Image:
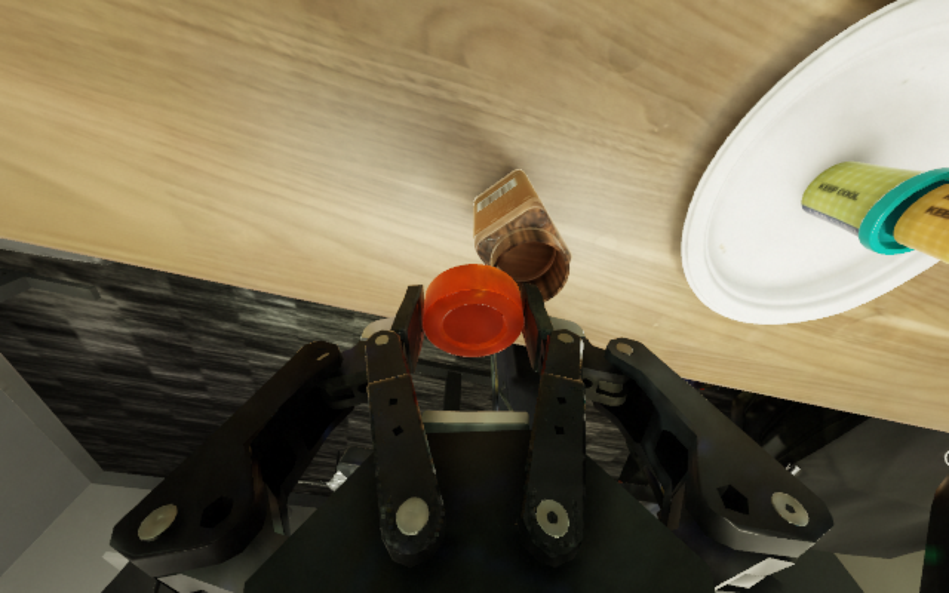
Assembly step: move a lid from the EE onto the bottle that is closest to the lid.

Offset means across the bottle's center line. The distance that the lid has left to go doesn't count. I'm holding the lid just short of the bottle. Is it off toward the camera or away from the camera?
It's off away from the camera.
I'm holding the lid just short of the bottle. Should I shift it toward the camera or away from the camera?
I should shift it toward the camera.
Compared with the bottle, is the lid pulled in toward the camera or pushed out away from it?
Pushed out
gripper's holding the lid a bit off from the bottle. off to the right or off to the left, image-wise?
to the left
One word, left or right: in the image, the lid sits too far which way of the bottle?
left
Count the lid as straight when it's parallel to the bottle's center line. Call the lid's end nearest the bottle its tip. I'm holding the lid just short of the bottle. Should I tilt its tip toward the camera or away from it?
Away from the camera.
